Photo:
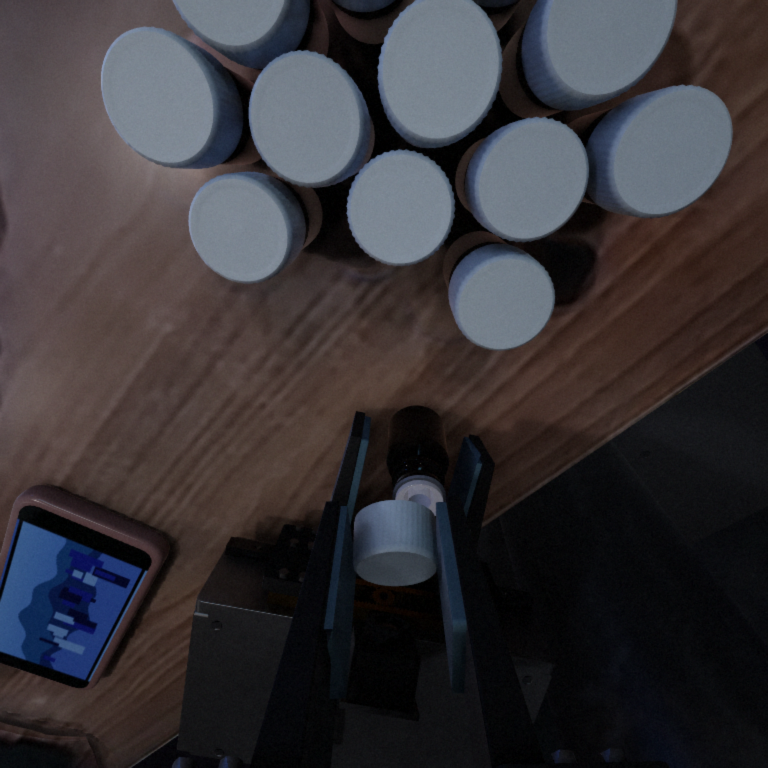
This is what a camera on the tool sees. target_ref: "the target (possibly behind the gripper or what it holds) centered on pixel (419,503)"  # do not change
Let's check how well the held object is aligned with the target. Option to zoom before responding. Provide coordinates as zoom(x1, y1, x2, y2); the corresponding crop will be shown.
zoom(330, 450, 480, 600)
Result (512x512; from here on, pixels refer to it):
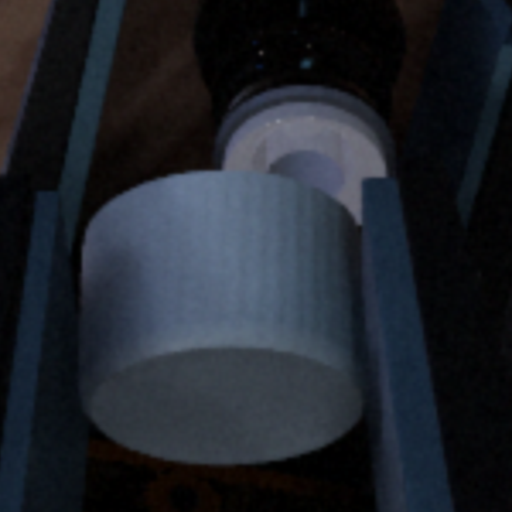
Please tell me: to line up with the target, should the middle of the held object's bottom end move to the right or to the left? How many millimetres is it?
Right, 8 mm
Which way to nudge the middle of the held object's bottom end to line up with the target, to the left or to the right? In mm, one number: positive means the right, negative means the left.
8
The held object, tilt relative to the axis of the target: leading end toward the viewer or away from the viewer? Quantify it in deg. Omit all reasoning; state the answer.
Toward, 16 deg
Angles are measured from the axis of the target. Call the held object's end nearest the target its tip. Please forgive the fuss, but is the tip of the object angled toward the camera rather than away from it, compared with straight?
Yes
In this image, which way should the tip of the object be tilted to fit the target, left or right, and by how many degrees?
Right, 2 degrees
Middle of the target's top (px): (305, 181)
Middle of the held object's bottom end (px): (222, 245)
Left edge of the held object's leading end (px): (83, 249)
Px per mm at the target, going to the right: 9.7
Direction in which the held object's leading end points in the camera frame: [0.00, -0.68, 0.73]
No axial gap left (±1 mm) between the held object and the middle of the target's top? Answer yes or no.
No
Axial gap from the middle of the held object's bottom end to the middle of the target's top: 9 mm
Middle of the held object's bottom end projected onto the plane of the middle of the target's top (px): (224, 179)
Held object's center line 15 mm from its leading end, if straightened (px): (219, 372)
